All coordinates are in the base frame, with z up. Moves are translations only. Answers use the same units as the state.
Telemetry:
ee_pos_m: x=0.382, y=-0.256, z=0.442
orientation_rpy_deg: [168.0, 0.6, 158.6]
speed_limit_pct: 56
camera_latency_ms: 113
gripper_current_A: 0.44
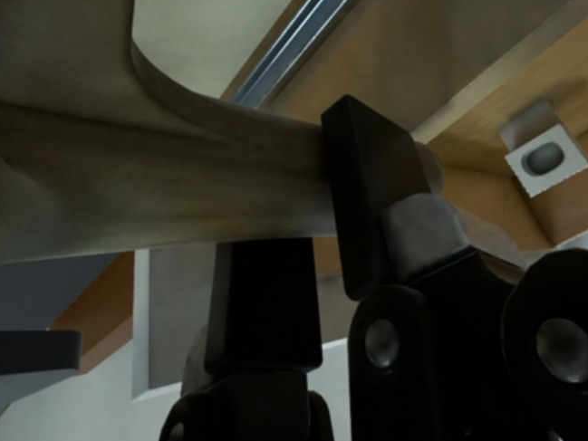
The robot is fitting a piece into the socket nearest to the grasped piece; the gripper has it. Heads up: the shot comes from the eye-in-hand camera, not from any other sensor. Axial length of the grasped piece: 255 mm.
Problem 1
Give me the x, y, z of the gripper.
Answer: x=0.382, y=-0.256, z=0.442
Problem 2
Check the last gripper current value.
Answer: 0.44 A
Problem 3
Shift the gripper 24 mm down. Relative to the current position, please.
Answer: x=0.000, y=0.000, z=-0.024
